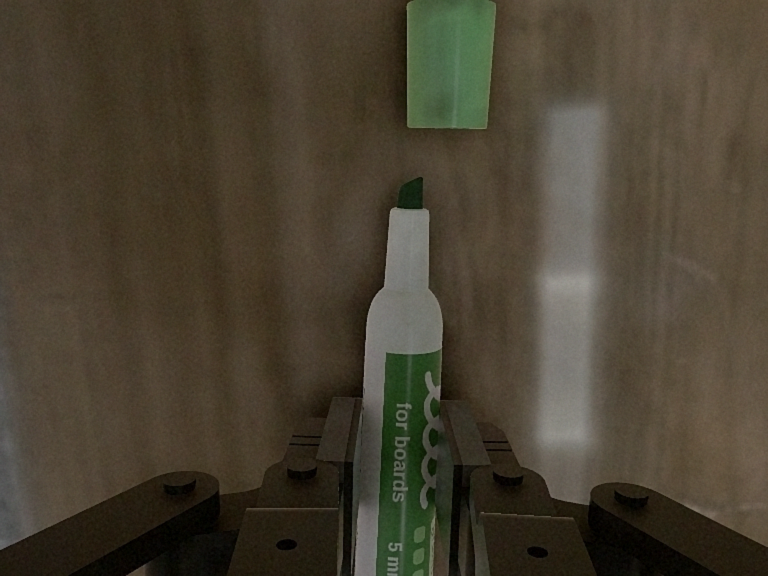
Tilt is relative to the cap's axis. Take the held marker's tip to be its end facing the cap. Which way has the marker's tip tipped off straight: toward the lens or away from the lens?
Away from the lens, by 2.5°.
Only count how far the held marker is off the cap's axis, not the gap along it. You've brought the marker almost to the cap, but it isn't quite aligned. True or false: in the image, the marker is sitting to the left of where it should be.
True
